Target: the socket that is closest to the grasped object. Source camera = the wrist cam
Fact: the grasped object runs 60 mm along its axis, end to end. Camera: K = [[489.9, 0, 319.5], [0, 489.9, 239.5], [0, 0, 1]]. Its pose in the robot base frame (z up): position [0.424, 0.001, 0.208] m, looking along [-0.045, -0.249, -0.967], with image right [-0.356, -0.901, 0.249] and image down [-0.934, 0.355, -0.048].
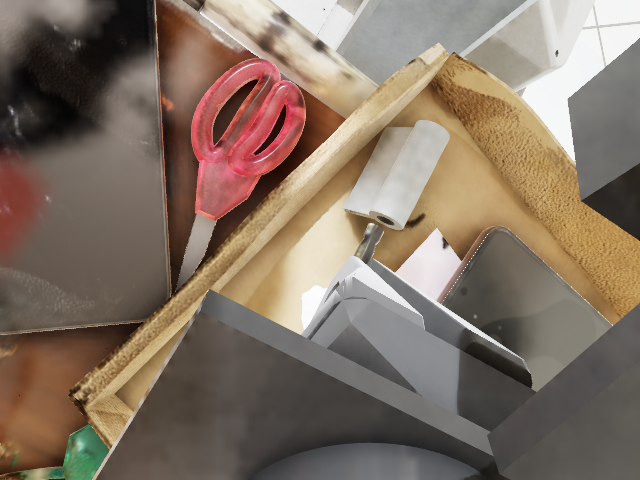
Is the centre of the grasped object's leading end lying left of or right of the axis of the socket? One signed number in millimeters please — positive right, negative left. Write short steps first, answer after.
Leading end at (377, 225), socket at (385, 220)
Gap along the axis ≈ 3.9 mm
Pushed straight in, it lands at (381, 217)
Its miss has a component of 4.9 px left
Scale that way ≈ 2.61 px/mm
Offset = 4.9 / 2.61 = 1.9 mm
Final answer: -1.9
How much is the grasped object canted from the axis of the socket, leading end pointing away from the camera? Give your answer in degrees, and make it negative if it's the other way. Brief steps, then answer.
If it were straight, the grasped object would be seen about 76° from end-on
It's seen about 75° from end-on
Its rear end leans 76 - 75 = 1° towards the camera, so its leading end points away from the camera
Final answer: 1
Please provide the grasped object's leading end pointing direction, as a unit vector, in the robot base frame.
[0.64, -0.77, -0.02]
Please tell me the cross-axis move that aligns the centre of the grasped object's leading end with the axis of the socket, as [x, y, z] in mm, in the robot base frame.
[-1.8, -1.5, -1.3]
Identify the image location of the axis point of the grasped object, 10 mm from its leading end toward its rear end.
(365, 248)
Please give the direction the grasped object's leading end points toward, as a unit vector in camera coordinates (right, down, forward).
[0.46, -0.87, 0.18]
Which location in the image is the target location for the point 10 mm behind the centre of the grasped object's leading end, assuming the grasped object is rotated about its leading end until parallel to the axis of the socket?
(365, 248)
